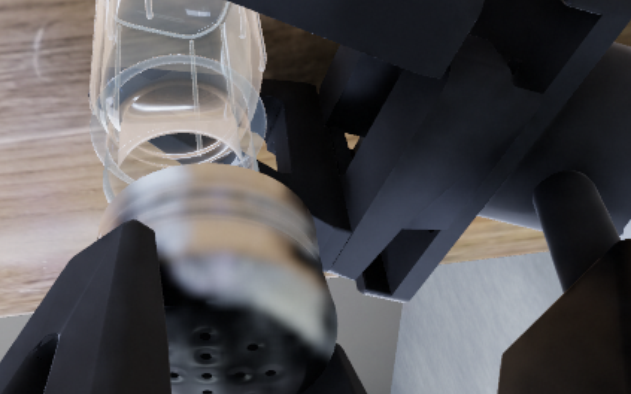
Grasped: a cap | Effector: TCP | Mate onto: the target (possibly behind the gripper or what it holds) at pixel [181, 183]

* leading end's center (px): (206, 243)
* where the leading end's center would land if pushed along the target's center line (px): (198, 148)
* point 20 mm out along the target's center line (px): (185, 268)
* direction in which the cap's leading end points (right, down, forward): [0.02, -0.60, 0.80]
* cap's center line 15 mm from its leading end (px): (207, 330)
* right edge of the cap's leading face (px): (316, 241)

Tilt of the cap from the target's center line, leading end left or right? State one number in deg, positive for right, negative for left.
4

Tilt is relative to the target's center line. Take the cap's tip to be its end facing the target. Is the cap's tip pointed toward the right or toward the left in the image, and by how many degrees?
Toward the right, 4°
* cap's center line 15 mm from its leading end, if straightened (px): (214, 330)

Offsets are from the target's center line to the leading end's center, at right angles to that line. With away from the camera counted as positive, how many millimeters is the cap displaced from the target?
-8.4 mm
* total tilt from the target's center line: 4°
